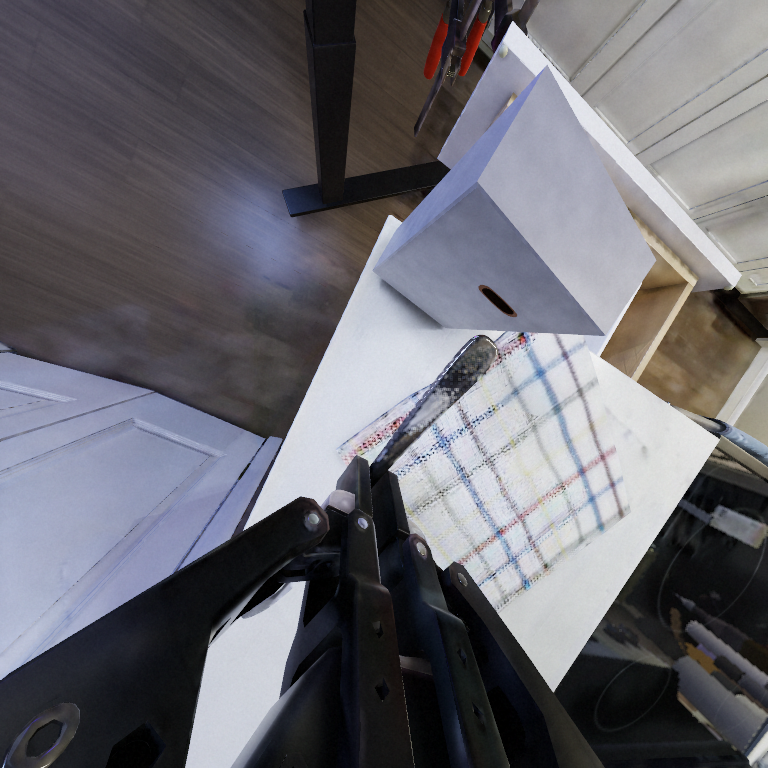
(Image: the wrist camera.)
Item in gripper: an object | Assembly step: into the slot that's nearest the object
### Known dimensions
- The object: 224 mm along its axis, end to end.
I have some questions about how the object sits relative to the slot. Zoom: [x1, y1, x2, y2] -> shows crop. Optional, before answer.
[310, 190, 590, 470]
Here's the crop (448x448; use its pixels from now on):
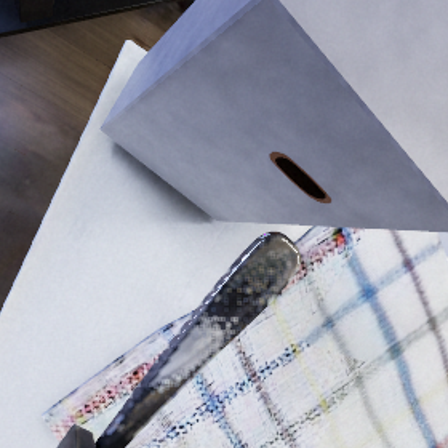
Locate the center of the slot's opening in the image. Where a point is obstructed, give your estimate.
x=300, y=178
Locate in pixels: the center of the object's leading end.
x=291, y=240
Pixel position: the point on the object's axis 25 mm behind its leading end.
x=233, y=304
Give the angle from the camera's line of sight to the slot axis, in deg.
65
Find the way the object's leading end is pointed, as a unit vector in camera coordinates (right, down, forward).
[0.63, -0.76, -0.18]
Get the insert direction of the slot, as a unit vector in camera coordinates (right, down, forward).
[0.52, -0.85, -0.07]
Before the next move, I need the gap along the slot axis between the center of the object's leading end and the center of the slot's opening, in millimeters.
17.0
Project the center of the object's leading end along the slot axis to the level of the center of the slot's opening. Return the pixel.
x=323, y=190
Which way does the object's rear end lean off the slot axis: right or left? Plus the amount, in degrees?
10 deg left
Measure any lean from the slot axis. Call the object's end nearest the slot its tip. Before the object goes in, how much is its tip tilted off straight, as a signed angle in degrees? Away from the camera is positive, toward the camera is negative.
-4°
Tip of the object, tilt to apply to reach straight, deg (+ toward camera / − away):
-4°
